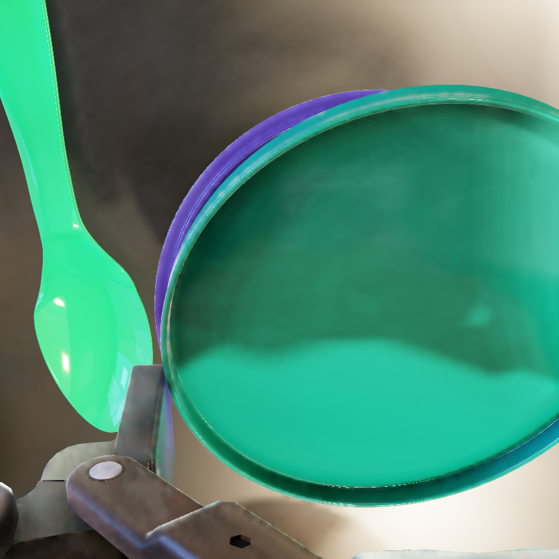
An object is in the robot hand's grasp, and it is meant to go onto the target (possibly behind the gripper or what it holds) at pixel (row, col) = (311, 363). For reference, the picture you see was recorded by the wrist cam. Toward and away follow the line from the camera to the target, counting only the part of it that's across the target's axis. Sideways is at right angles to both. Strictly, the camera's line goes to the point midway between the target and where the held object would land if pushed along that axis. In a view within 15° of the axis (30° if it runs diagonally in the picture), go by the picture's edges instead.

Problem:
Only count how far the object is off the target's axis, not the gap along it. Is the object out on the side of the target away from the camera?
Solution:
No

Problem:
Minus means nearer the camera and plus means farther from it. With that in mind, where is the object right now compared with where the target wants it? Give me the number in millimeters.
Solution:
-1 mm

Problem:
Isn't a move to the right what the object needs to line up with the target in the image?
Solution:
No

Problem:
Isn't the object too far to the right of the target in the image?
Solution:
Yes

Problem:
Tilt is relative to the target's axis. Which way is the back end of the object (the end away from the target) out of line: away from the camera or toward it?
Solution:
Away from the camera
